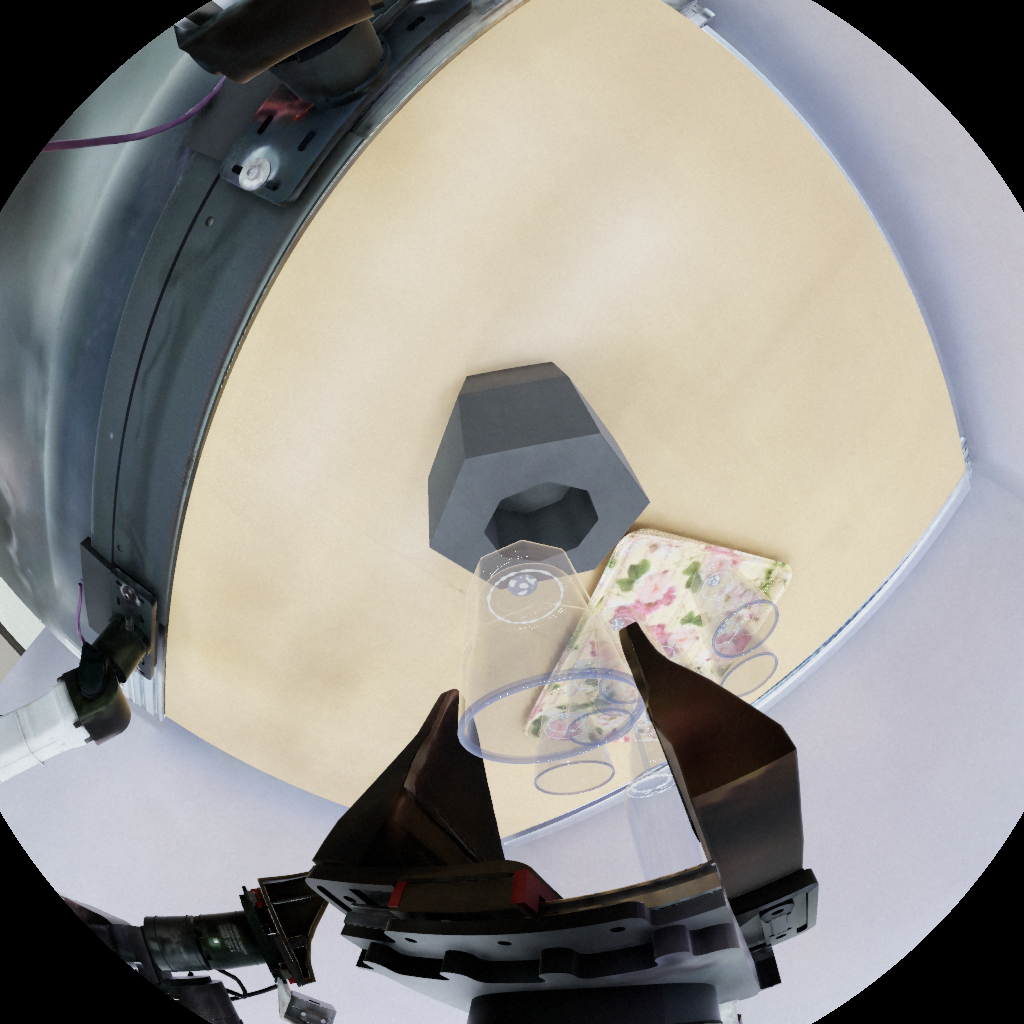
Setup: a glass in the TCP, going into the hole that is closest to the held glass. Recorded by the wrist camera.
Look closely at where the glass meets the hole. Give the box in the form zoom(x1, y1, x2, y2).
zoom(310, 500, 710, 900)
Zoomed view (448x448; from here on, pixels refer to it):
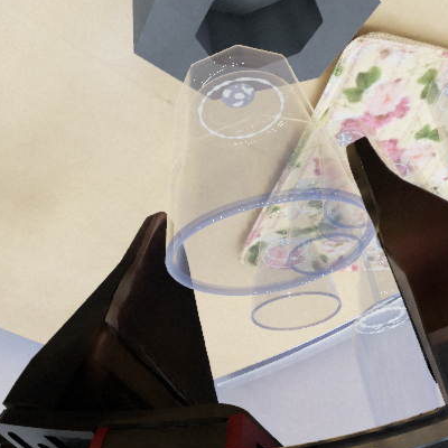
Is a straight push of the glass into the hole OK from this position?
No. Tilt the glass's rear end 12.2° away from the camera, pivoting on its leading end. Move the glass 15.8 mm right and 3.2 mm away from the camera. Then guide it straight in.
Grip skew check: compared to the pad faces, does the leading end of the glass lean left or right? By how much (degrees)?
2.0° left
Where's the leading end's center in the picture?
(237,91)
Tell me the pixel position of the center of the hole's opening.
(260,28)
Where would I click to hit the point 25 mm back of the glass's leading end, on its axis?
(248,138)
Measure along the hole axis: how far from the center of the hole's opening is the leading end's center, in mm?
31.7 mm
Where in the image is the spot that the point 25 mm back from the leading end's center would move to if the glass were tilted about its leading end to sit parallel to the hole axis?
(249,146)
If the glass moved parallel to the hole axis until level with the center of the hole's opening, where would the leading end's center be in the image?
(225,32)
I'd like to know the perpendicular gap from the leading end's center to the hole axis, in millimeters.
16.1
